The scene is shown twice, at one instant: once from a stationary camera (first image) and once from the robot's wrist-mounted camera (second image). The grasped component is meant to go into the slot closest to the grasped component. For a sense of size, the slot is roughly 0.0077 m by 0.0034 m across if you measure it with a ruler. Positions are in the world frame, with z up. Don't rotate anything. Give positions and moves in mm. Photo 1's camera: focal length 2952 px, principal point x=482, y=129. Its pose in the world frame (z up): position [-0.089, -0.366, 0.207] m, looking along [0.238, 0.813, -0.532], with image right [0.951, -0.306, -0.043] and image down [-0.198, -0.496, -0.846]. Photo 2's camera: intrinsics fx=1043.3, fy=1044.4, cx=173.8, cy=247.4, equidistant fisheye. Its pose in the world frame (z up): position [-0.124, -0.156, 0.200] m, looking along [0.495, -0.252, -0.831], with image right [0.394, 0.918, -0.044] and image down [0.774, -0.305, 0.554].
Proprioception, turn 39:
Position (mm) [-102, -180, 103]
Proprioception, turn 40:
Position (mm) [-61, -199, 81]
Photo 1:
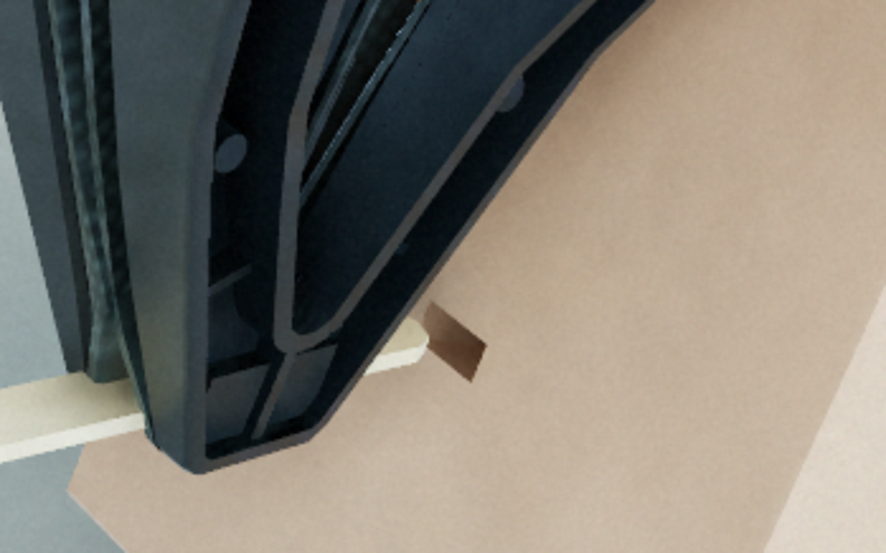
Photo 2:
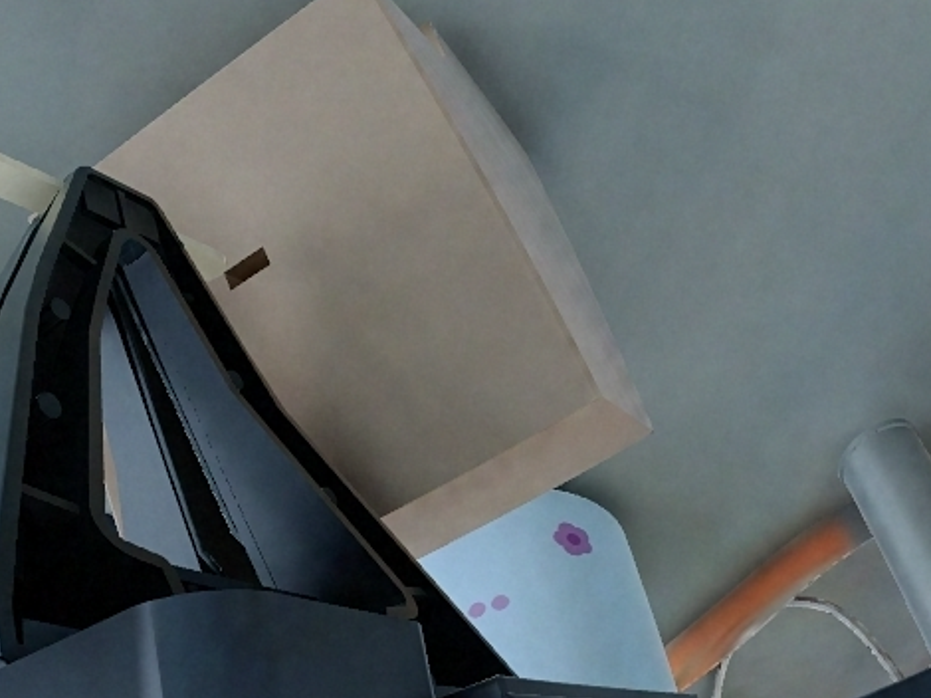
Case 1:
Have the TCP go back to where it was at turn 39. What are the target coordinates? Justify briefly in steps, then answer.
Now at [-61, -199, 81]
Move by [-41, 19, 22]
x: -61 - 41 = -102
y: -199 + 19 = -180
z: 81 + 22 = 103
=> [-102, -180, 103]
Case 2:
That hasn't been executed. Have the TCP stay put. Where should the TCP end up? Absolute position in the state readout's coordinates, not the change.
[-61, -199, 81]
